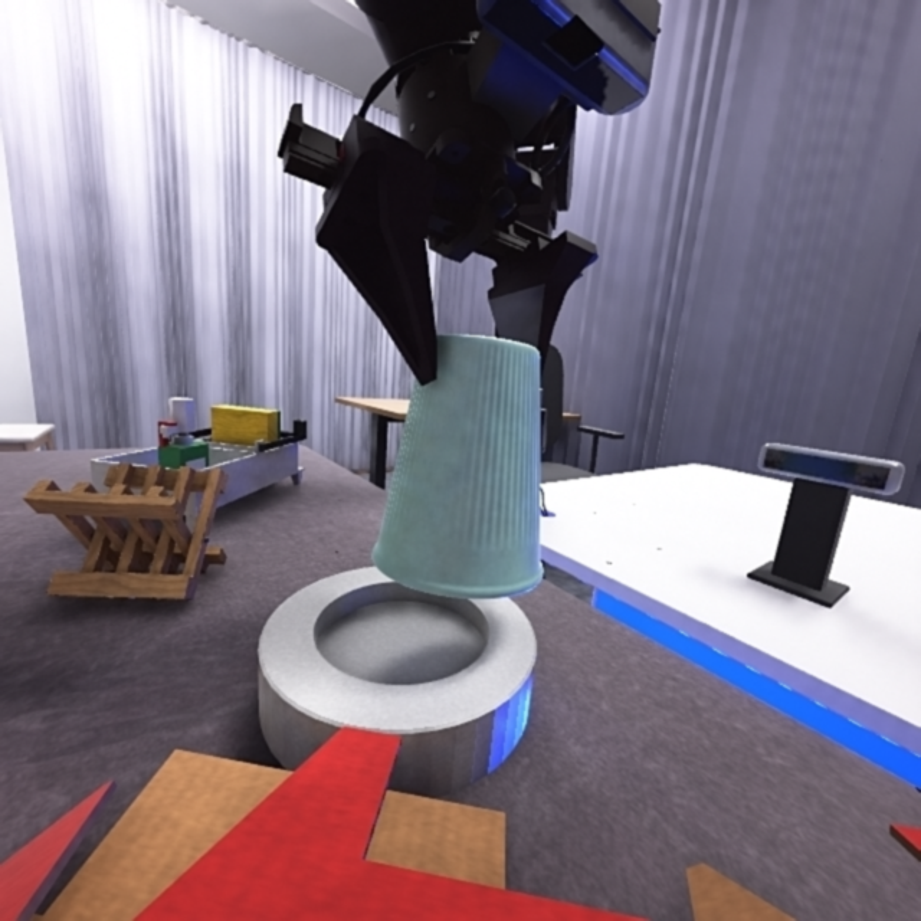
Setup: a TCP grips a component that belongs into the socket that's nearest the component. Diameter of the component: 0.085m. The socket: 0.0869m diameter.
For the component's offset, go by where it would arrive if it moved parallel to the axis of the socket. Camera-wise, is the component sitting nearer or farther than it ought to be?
farther

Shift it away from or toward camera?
Toward

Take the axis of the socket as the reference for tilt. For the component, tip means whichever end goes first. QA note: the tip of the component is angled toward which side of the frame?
Left

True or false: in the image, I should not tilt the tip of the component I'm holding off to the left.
True

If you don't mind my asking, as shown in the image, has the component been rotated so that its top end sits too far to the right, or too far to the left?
Its top end sits 2° too far to the right.

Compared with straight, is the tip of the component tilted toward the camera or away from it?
The tip is tilted 4° toward the camera.

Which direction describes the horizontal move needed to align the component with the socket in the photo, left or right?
Left

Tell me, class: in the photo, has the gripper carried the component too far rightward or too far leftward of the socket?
It has carried it too far rightward.
